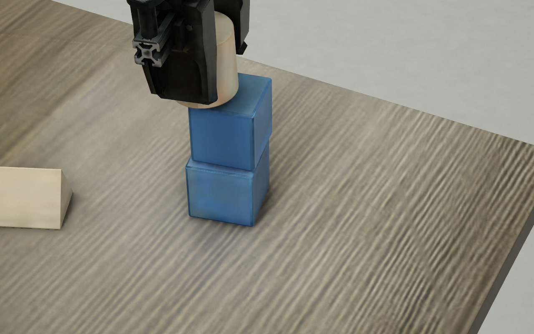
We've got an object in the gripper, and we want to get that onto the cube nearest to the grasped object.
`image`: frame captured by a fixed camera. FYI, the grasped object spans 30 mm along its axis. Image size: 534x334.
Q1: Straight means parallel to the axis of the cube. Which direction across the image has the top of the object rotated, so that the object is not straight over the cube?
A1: Left

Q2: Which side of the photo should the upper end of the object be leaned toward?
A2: The right.

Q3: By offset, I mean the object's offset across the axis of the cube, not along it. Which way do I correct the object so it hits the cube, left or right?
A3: right
